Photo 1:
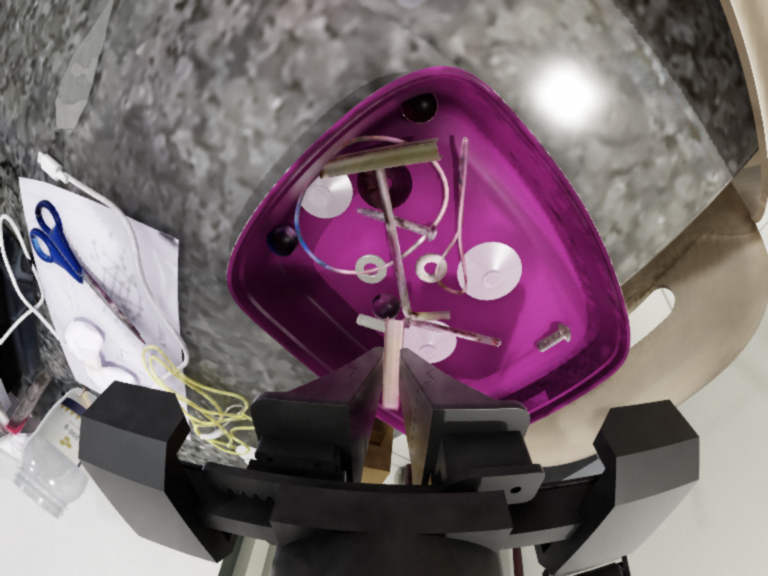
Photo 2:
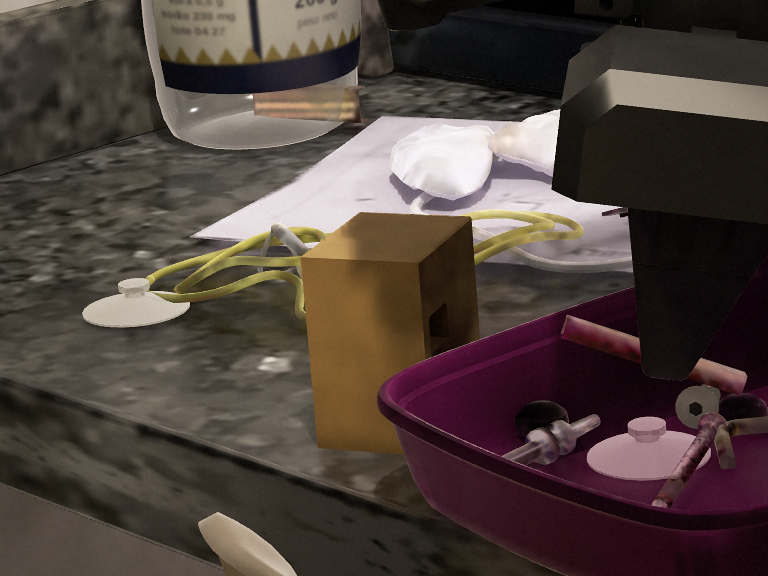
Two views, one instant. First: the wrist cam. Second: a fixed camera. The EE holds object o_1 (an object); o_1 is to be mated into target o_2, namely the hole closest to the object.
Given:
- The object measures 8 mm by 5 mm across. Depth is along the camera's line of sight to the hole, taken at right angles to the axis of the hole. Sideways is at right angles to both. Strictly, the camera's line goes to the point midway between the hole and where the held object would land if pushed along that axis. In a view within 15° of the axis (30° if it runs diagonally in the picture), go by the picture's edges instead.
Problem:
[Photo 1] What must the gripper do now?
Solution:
Tilt the object's rear end 20 deg to the right and 17 deg nearer to the camera, pivoting on its leading end. Twist it 14 deg anticlockwise, as seen from its rear end. Move the object 2.1 mm further from the camera. Then slide it straight in.
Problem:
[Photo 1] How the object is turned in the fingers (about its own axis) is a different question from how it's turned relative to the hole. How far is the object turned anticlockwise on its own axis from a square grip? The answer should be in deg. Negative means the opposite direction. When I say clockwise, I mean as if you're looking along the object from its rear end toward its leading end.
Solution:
-14
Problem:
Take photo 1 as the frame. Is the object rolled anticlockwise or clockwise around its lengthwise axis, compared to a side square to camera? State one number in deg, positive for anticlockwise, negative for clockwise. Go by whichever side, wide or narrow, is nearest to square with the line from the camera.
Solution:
-14
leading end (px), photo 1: (390, 407)
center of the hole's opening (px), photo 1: (375, 437)
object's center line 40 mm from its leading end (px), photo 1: (394, 331)
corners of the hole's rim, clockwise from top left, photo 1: (365, 428), (386, 433), (385, 447), (363, 442)
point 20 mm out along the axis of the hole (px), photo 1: (384, 418)
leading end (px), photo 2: (564, 326)
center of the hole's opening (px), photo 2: (438, 327)
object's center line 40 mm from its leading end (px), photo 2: (719, 376)
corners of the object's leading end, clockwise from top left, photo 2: (567, 314), (567, 318), (561, 338), (560, 333)
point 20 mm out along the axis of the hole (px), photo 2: (514, 331)
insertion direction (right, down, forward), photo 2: [-0.93, -0.05, 0.37]
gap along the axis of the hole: 32.9 mm
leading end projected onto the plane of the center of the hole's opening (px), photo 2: (439, 319)
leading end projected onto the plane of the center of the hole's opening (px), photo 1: (373, 440)
